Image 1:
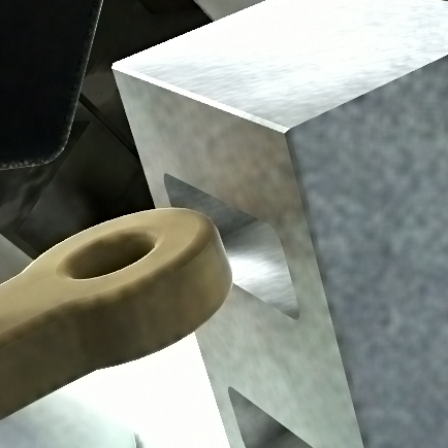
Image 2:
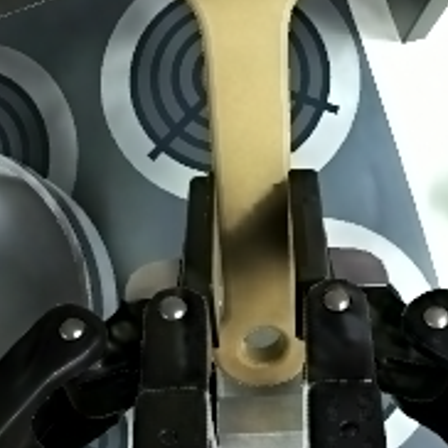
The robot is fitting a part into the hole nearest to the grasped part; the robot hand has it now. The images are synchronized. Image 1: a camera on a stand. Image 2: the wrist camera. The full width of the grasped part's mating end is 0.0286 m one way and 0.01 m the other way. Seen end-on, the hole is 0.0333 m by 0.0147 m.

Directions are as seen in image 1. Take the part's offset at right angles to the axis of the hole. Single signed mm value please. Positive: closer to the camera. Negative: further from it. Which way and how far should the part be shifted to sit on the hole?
-2.7
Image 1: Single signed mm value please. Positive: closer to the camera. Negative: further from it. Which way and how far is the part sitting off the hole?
2.7
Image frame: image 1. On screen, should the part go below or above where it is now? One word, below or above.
below
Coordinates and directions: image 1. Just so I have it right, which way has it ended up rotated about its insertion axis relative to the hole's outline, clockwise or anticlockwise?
Anticlockwise
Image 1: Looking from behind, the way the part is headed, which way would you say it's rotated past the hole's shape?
Counterclockwise.
